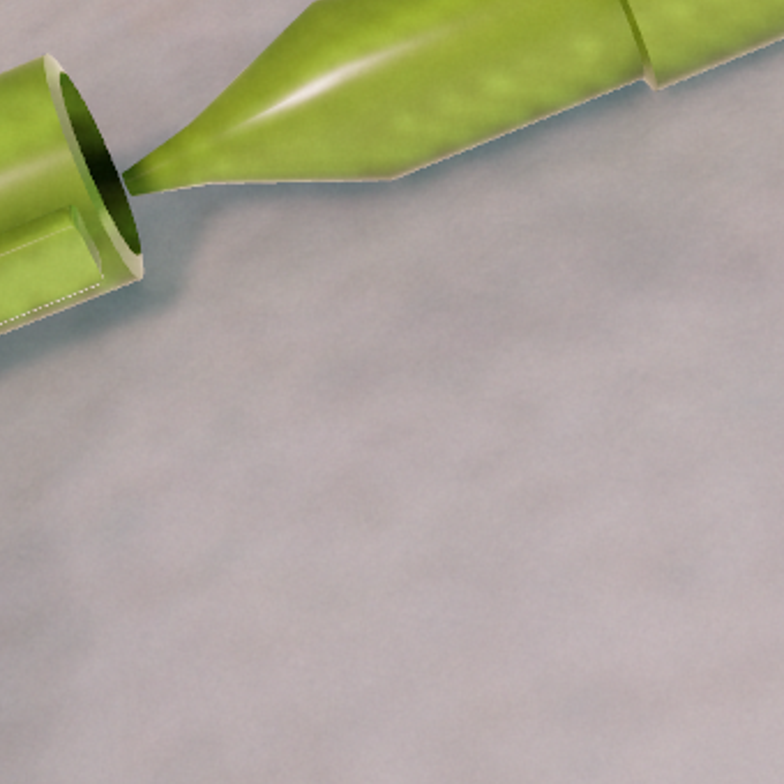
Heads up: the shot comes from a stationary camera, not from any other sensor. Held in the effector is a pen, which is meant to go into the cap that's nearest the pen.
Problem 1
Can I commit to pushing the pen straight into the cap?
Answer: Yes. It's lined up and straight, so slide it straight in.

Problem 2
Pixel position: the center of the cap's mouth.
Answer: [99, 163]

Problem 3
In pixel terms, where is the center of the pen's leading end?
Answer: [127, 185]

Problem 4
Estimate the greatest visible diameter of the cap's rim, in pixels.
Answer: 199

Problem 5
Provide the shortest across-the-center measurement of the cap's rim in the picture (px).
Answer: 26

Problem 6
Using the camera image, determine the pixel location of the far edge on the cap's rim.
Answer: [111, 159]

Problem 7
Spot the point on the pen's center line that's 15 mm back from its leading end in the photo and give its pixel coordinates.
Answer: [352, 90]

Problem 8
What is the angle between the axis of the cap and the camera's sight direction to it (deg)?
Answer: 83

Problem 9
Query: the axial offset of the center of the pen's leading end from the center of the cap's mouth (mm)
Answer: 0.9

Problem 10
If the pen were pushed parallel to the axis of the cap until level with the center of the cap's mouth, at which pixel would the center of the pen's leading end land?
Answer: [113, 190]
